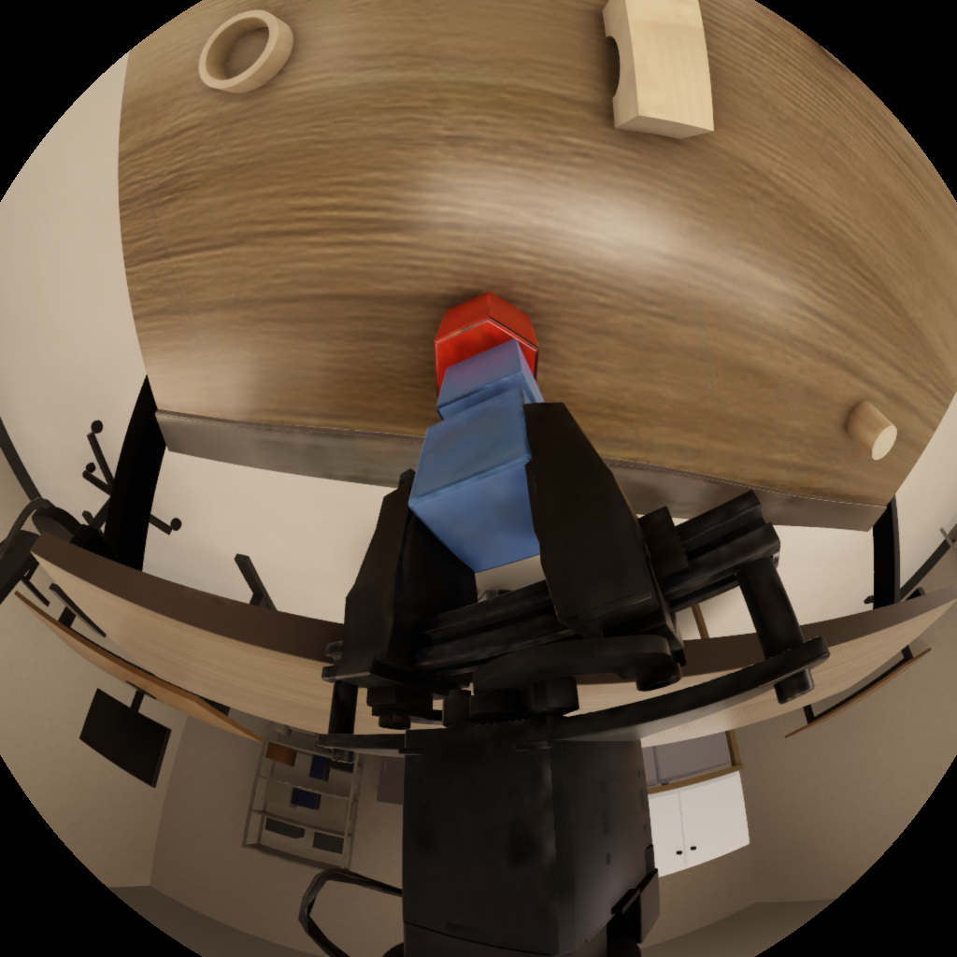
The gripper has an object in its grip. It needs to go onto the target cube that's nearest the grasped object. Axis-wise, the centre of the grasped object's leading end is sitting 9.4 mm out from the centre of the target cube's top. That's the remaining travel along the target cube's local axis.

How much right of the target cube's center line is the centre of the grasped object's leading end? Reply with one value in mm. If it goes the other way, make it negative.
0

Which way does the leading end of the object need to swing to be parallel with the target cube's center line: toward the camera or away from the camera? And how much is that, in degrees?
Away, 0.6°

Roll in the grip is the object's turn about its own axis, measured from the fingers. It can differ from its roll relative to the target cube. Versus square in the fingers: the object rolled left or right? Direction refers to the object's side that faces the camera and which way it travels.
Right

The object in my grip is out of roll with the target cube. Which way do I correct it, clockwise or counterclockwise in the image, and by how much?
Clockwise, by 2.8°.

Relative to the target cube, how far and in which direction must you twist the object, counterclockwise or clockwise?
Twist it 2.8° clockwise.

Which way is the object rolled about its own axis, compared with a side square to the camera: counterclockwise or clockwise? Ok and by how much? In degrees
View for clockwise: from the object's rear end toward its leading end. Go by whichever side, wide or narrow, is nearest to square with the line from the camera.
Counterclockwise, 27.3°

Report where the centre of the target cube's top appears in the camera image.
(497, 429)

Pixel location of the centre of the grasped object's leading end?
(496, 448)

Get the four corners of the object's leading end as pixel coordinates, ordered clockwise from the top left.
(424, 428), (521, 384), (563, 466), (476, 499)

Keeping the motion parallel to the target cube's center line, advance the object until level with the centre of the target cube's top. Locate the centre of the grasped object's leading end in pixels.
(496, 429)

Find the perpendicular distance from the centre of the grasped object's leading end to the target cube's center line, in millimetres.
1 mm
